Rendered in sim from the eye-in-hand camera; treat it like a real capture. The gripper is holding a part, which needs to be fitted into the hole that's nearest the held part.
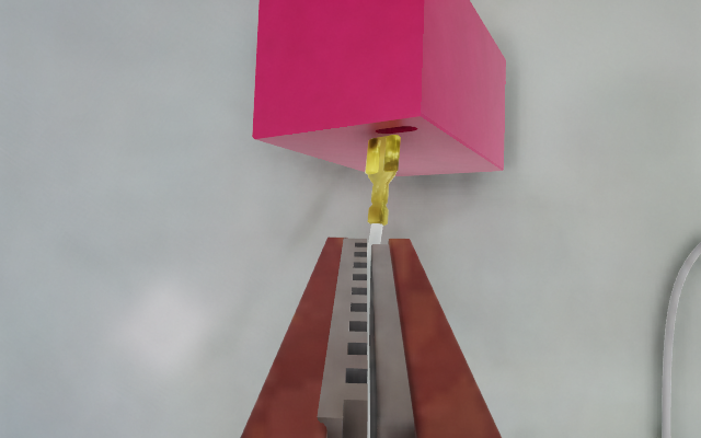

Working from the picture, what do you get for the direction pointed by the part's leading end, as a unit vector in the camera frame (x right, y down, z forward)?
[0.06, -0.97, 0.24]
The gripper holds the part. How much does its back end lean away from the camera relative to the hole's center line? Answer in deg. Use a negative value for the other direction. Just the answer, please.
-11
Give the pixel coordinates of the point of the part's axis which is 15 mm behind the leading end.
(381, 207)
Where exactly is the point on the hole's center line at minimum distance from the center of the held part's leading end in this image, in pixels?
(396, 132)
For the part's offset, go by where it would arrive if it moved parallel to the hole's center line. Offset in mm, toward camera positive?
-3 mm
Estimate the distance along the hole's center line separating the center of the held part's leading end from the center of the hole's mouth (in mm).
0
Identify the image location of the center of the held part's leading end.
(384, 136)
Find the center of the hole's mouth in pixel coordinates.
(396, 130)
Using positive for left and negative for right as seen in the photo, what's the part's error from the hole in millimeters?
+2 mm
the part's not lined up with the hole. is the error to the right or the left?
to the left
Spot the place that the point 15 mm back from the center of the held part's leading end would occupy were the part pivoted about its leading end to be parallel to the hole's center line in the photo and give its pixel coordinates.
(381, 209)
